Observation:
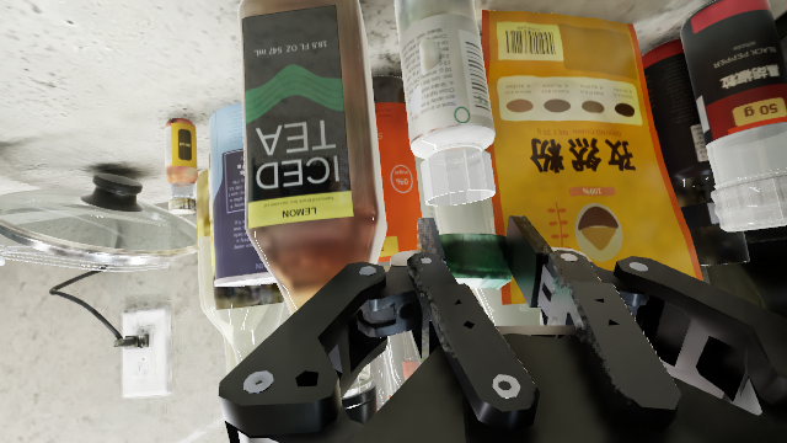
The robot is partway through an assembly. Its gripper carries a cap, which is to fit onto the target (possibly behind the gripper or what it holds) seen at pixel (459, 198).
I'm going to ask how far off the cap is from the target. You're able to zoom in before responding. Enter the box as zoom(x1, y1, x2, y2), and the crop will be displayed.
zoom(390, 160, 560, 330)
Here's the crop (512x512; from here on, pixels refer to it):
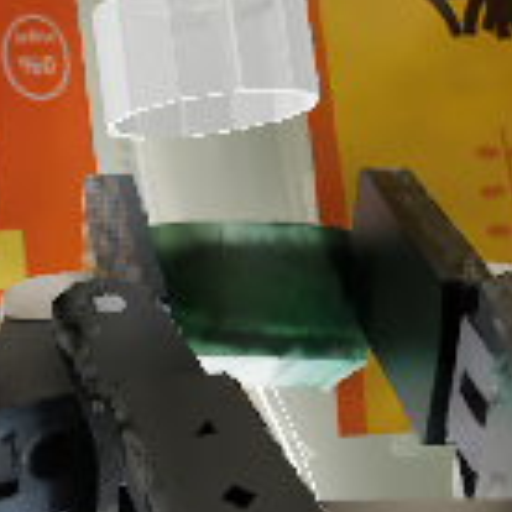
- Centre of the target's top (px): (210, 115)
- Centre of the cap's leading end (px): (228, 235)
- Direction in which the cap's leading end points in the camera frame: [0.01, -0.99, 0.15]
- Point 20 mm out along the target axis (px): (227, 241)
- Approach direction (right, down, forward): [-0.11, -0.98, 0.15]
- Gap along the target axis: 19.2 mm
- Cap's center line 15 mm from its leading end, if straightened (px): (241, 332)
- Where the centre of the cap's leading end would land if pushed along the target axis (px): (212, 113)

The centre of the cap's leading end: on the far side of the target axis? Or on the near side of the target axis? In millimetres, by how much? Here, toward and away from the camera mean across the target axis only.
Unclear from this view: somewhere between 13.0 mm to the near side and 1.0 mm to the far side. A closer look or another angle would help.

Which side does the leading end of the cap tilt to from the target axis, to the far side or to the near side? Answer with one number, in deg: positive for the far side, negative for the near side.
1

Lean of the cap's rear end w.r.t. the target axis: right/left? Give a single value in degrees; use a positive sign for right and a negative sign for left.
-7

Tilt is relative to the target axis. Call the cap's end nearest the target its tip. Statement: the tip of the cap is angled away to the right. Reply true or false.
true
